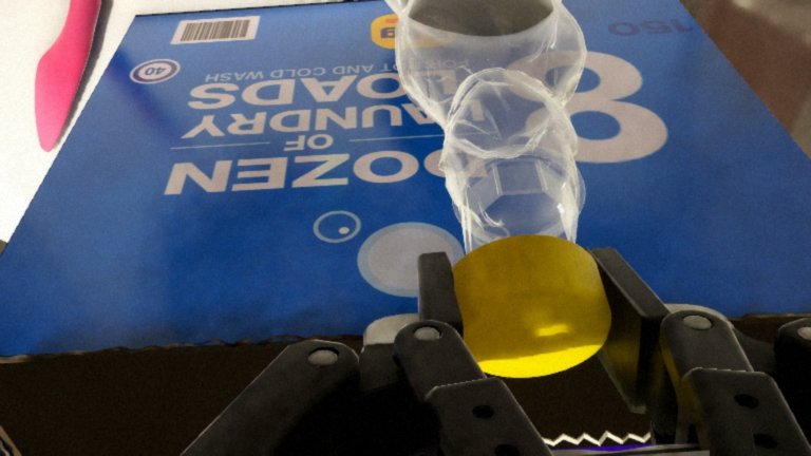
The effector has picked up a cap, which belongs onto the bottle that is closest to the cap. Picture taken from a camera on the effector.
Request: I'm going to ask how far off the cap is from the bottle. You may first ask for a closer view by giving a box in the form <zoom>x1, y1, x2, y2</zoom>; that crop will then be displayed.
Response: <zoom>370, 90, 620, 340</zoom>
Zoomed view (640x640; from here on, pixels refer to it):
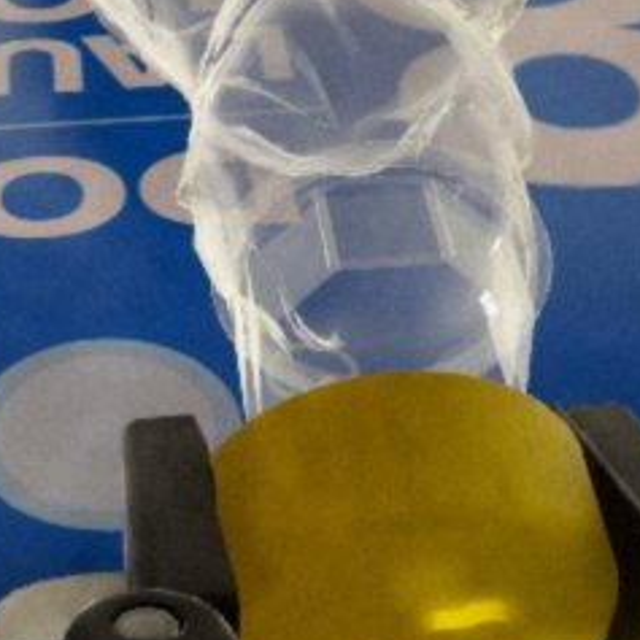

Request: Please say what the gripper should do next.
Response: Tilt the cap's rear end 7 degrees to the near side, pivoting on its leading end. Move the cap 2.7 mm right and 3.8 mm to the far side. Then guide it straight on.
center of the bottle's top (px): (388, 368)
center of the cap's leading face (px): (386, 495)
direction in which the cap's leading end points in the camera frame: [-0.06, -0.74, 0.67]
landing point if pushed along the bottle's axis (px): (355, 346)
